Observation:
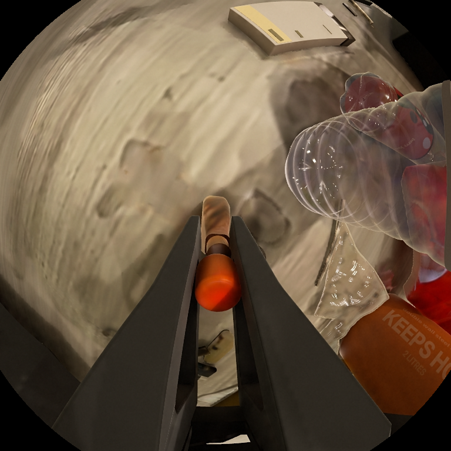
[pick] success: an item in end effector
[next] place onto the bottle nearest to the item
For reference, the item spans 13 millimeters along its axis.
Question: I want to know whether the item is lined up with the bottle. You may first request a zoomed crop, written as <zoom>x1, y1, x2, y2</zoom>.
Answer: <zoom>170, 230, 270, 330</zoom>
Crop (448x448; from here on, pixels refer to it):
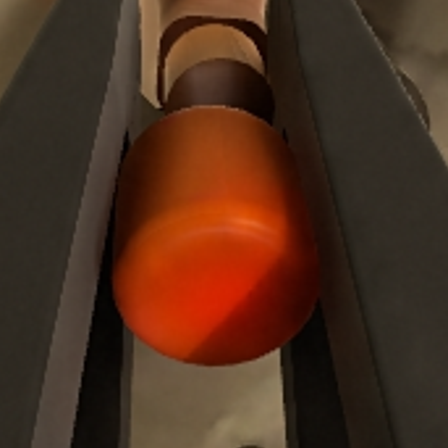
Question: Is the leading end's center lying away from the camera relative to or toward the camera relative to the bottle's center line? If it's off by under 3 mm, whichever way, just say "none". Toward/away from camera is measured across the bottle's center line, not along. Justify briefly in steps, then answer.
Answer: Leading end at (209,180), bottle at (220,110)
Gap along the axis ≈ 12.4 mm
Pushed straight on, it lands at (200,110)
Its miss has a component of 2.1 px toward the camera
Scale that way ≈ 10.98 px/mm
Offset = 2.1 / 10.98 = 0.2 mm
Final answer: none
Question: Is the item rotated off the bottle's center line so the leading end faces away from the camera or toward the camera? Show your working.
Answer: Leading end at (209,180)
10 mm back along its center line: (215,264)
If it were straight, that would be at (218,258)
The difference has a component of 5.0 px away from the camera
At about 13.91 px/mm, that's 5.0 / 13.91 = 0.4 mm
Its rear end leans asin(0.4 / 10) = 2° that way, so its leading end points toward the camera
Final answer: Toward
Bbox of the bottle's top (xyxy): [164, 57, 274, 159]
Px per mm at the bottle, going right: 11.9
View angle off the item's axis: 30°
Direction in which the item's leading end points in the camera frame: [-0.08, -0.28, 0.96]
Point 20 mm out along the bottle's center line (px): (242,236)
